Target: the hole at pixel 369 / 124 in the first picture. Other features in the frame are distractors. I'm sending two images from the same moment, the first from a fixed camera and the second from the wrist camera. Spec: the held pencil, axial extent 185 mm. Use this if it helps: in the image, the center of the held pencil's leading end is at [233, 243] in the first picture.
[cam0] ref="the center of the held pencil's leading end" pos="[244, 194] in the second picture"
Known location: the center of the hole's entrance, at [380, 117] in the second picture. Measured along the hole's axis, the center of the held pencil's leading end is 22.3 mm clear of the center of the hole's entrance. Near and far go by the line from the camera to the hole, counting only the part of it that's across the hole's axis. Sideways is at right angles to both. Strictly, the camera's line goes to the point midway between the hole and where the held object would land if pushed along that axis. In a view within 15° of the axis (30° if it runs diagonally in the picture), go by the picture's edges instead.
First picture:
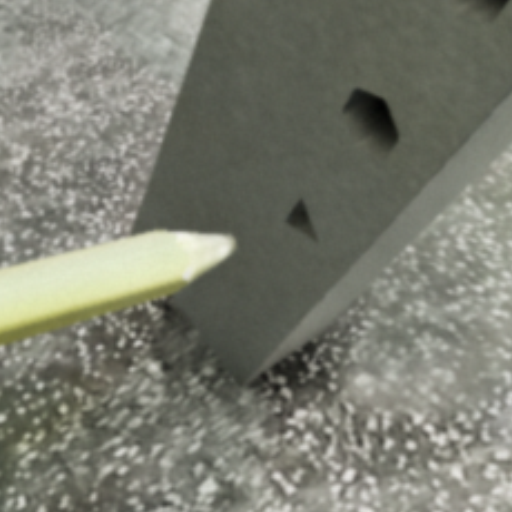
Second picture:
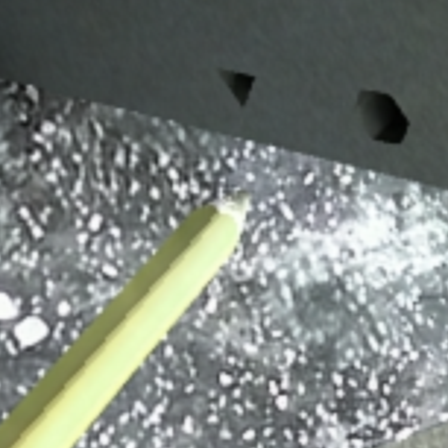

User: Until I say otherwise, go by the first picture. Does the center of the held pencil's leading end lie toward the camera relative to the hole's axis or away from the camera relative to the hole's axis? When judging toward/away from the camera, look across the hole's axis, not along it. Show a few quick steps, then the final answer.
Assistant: The first picture: leading end at [233, 243], hole at [369, 124]
The second picture: leading end at [244, 194], hole at [380, 117]
Let g be the gap along the axis, d the offset away from the first picture's camera, and s the offset downward in the first picture
s ≈ 4.8 mm
In the first picture it looks 23.0 mm out along the axis: 0.77 g + 0.64 d - 0.02 s = 23.0
In the second picture it looks -6.2 mm across the axis (right is positive): -0.89 d + 0.45 s = -6.2
Solving: g = 22.2 mm, d = 9.4 mm
Final answer: Away
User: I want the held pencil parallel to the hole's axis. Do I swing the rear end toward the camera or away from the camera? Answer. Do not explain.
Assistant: Away
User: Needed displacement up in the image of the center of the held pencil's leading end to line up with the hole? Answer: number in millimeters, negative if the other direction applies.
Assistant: 4.8
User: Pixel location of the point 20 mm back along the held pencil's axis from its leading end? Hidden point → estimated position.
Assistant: [107, 277]
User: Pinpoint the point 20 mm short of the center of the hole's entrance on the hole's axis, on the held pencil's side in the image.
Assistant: [259, 185]
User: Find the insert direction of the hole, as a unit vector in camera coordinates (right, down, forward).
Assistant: [0.77, -0.49, 0.41]
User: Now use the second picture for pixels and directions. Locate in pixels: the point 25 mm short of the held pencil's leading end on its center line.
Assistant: [169, 281]
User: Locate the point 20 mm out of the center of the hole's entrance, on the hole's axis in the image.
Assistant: [308, 190]
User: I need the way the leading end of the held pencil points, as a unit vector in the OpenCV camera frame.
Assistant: [0.32, -0.46, 0.83]
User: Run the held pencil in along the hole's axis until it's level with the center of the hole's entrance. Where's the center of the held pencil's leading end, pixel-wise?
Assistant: [327, 115]
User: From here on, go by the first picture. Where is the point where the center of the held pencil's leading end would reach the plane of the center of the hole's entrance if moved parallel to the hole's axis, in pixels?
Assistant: [349, 175]
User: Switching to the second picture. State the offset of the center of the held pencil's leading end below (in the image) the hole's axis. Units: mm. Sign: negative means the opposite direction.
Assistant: -6.0
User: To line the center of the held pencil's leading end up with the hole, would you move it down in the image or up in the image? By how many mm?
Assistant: 6.0 mm down
